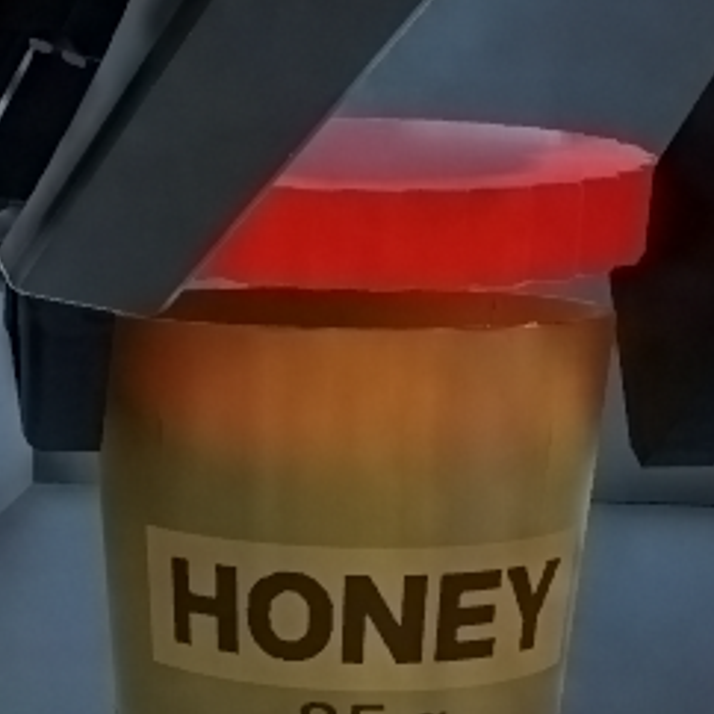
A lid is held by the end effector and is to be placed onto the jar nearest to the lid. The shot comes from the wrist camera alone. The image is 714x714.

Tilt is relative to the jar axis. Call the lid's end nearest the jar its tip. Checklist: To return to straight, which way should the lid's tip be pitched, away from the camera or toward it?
The tip should be pitched 7° toward the camera.
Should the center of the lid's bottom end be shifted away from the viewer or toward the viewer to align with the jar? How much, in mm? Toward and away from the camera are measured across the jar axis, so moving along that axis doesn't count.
Hard to tell from this view: somewhere between 8.0 mm toward and 6.0 mm away. I'd look again from closer, or from another side.
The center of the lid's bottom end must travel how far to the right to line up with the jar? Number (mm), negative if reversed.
-0.3
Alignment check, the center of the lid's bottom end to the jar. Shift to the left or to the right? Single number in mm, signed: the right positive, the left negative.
-0.3
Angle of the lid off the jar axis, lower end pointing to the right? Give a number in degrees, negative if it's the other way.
-1
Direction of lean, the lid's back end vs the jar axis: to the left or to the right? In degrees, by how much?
1° right
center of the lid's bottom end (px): [350, 237]
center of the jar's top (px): [344, 304]
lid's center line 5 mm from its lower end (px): [353, 180]
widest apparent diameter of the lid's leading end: 585 px
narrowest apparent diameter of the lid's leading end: 97 px
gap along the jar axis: 5.7 mm
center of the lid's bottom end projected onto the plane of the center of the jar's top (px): [348, 302]
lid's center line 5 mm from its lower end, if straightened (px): [352, 179]
